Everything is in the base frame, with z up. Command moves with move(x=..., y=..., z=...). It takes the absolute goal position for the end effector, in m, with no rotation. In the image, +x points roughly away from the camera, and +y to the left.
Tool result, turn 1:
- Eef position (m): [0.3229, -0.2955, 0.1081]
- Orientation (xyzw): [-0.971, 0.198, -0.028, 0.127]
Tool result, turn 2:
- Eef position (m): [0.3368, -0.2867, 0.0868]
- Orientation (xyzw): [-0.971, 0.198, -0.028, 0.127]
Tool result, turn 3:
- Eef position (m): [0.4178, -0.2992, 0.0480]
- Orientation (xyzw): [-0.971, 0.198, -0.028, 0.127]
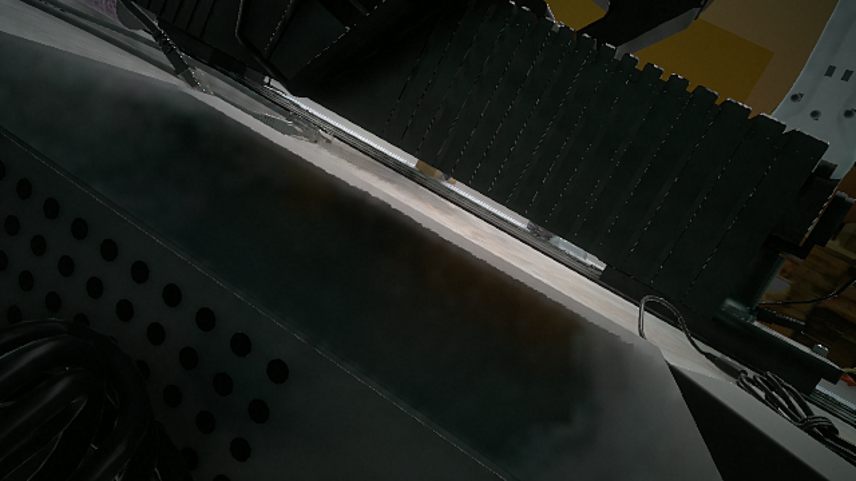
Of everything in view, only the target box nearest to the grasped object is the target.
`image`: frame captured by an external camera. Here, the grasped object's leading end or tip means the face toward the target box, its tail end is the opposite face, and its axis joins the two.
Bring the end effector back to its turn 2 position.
move(x=0.3368, y=-0.2867, z=0.0868)

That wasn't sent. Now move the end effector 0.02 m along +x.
move(x=0.4378, y=-0.2992, z=0.0480)

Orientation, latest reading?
[-0.971, 0.198, -0.028, 0.127]
